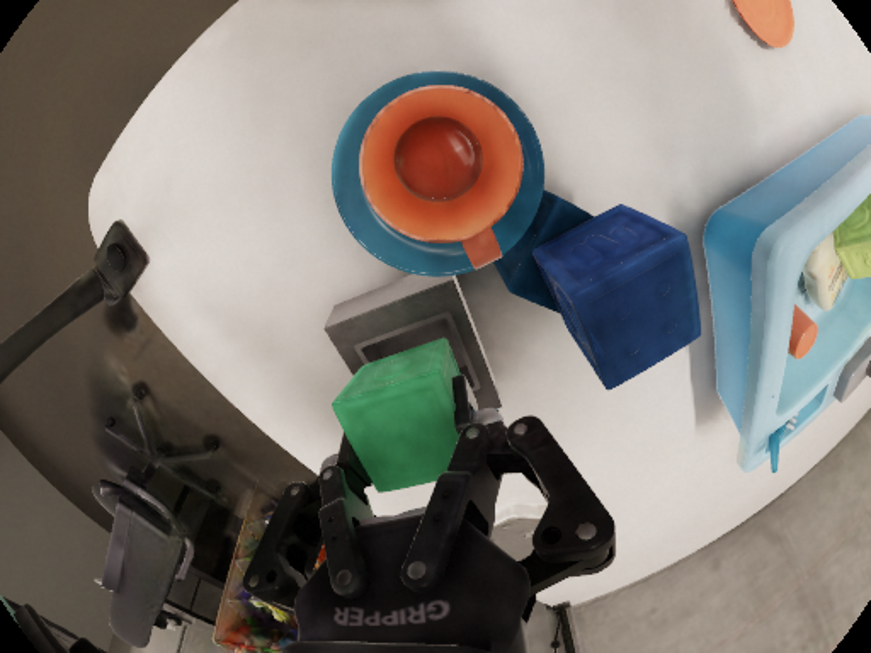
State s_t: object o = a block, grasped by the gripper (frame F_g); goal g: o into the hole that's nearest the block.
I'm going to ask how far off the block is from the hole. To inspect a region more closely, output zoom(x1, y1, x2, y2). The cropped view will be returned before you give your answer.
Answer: zoom(340, 270, 570, 500)
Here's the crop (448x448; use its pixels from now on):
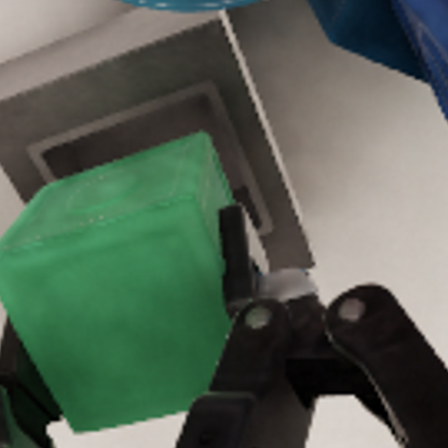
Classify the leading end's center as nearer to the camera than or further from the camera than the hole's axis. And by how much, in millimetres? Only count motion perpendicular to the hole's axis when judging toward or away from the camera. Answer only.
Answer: further, 1 mm
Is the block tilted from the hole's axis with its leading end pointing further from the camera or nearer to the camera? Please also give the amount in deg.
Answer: further, 17 degrees
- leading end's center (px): (155, 238)
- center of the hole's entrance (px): (155, 191)
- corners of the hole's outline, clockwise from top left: (38, 151), (206, 91), (264, 227), (113, 274)
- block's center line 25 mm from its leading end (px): (142, 275)
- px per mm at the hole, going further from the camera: 2.4
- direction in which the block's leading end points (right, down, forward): [0.09, -0.22, 0.97]
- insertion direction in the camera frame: [-0.04, -0.50, 0.86]
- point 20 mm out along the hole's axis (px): (156, 231)
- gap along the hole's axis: 22 mm
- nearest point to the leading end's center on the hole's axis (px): (156, 235)
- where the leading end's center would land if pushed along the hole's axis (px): (154, 194)
